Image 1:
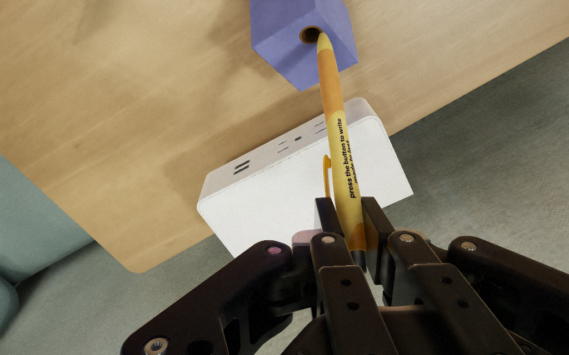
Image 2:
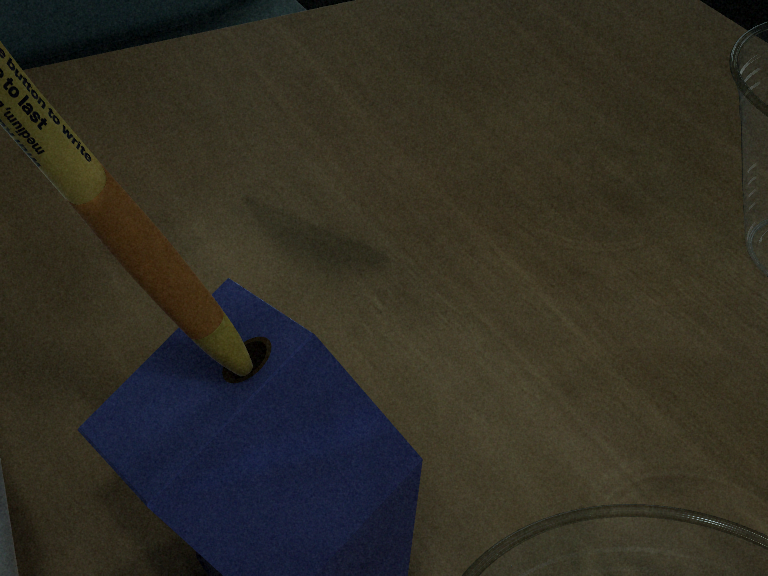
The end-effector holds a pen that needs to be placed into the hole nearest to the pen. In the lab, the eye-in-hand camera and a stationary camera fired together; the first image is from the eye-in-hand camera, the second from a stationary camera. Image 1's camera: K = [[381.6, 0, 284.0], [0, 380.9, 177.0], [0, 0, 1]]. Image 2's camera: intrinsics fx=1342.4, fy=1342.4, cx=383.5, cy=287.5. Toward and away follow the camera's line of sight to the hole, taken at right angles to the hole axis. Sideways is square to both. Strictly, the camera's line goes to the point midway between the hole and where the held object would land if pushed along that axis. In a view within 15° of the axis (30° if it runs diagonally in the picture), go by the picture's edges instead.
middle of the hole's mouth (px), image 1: x=311, y=35
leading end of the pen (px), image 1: x=322, y=34
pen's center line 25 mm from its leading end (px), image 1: x=327, y=66
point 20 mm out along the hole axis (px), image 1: x=314, y=61
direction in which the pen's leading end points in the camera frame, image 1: [-0.06, -0.87, 0.48]
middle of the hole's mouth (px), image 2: x=246, y=359
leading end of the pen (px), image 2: x=246, y=370
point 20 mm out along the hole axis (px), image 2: x=195, y=304
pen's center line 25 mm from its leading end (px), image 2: x=183, y=297
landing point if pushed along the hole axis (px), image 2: x=251, y=375
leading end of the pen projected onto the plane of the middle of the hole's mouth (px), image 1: x=322, y=32
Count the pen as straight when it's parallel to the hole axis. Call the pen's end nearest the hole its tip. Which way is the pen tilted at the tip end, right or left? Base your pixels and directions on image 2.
Left
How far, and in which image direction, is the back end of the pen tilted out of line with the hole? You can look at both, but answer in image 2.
2° to the right
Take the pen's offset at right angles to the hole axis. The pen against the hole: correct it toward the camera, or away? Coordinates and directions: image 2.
away
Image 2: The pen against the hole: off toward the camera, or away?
toward the camera
